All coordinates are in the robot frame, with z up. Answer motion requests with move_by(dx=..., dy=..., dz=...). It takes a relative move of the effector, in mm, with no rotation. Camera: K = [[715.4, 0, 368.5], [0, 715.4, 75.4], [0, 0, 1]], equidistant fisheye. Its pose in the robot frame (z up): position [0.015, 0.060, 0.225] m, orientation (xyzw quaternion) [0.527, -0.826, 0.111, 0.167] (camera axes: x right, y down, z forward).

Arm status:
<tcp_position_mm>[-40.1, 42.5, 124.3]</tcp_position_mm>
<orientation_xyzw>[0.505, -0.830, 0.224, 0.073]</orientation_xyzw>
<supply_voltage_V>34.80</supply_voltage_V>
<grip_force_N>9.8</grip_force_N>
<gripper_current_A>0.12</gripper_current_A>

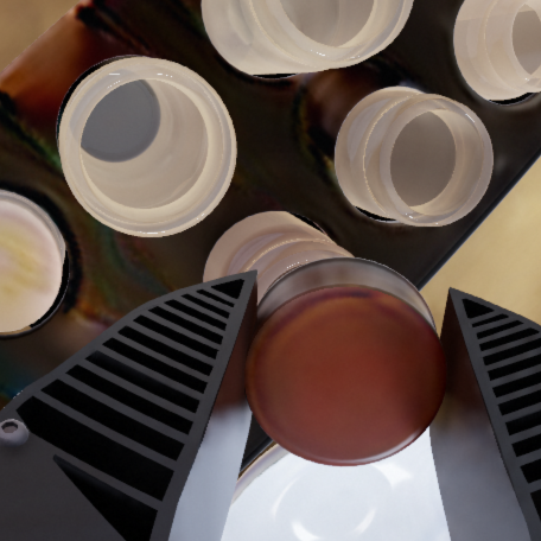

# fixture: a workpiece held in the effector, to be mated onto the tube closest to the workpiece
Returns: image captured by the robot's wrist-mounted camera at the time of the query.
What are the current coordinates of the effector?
[-40.1, 42.5, 124.3]
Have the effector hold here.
move_by(dx=0.0, dy=0.0, dz=0.0)
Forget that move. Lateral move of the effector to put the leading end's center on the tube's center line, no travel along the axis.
move_by(dx=0.5, dy=0.0, dz=0.0)
